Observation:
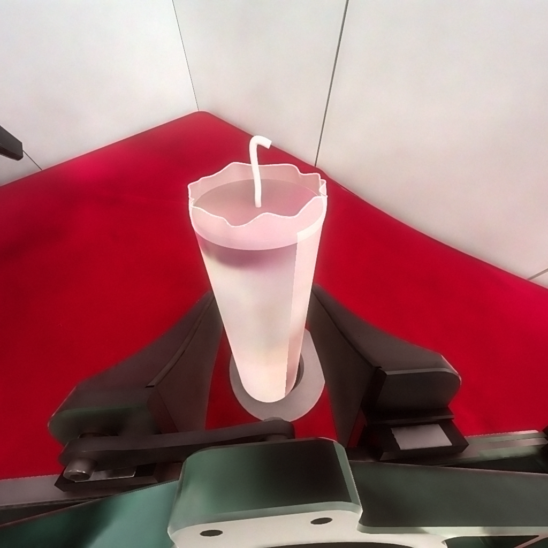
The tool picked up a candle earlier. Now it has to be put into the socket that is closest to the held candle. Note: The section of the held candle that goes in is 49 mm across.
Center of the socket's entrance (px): [277, 364]
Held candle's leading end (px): [268, 371]
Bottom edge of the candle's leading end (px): [267, 403]
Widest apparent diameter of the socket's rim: 57 px
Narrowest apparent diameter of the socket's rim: 52 px
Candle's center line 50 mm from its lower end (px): [266, 343]
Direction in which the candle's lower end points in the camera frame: [0.00, 0.72, 0.70]
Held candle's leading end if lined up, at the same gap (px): [278, 362]
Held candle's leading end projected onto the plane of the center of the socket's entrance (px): [268, 373]
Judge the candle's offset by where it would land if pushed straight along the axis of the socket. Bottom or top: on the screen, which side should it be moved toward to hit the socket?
top
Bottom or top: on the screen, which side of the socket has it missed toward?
bottom
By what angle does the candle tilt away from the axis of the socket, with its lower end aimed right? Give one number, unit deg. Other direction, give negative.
1.4
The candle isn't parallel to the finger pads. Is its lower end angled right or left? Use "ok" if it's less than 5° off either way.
ok
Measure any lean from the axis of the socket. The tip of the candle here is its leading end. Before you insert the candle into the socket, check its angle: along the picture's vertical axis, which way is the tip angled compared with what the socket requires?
Down
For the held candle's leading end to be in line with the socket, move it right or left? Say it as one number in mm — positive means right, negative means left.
8.7
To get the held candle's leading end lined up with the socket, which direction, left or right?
Right
